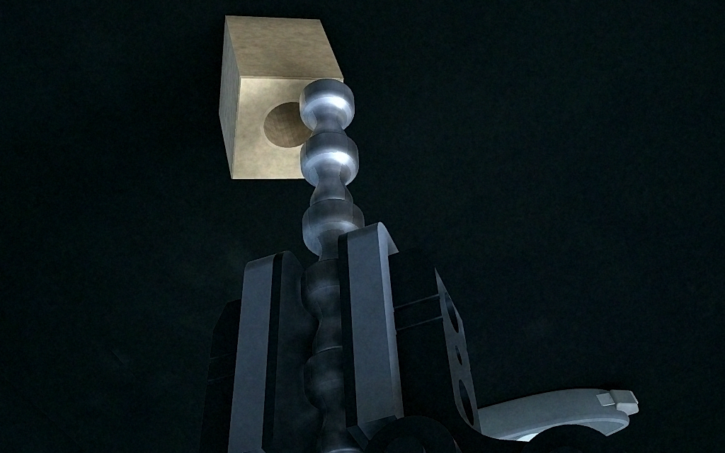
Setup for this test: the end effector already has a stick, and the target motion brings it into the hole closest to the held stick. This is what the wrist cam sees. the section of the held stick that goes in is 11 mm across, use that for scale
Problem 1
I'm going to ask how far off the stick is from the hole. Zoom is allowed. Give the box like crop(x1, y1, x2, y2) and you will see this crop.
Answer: crop(140, 0, 480, 340)
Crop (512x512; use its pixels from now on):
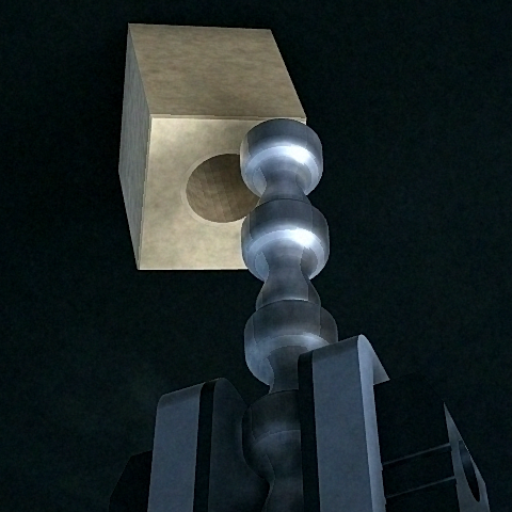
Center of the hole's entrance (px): (226, 188)
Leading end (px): (281, 149)
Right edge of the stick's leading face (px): (321, 141)
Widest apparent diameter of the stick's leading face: 82 px
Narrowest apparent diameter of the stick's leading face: 64 px
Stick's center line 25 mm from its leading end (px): (287, 281)
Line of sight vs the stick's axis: 39°
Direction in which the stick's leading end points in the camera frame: [-0.06, -0.73, 0.68]
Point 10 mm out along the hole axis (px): (238, 228)
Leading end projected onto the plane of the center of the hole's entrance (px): (267, 111)
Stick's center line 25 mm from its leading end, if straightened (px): (322, 260)
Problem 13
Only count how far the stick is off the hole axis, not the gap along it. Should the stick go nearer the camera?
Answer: No
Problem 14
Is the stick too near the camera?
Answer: Yes
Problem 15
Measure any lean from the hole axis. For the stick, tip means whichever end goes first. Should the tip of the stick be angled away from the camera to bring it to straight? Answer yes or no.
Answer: yes
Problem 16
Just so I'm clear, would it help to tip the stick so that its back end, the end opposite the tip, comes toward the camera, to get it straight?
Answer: Yes
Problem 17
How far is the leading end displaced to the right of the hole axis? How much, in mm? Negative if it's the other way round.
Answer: 8.9
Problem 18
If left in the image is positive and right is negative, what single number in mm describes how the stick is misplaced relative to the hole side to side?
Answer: -8.9 mm
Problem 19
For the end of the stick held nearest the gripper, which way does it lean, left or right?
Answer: left
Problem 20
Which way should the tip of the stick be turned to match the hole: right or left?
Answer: Left
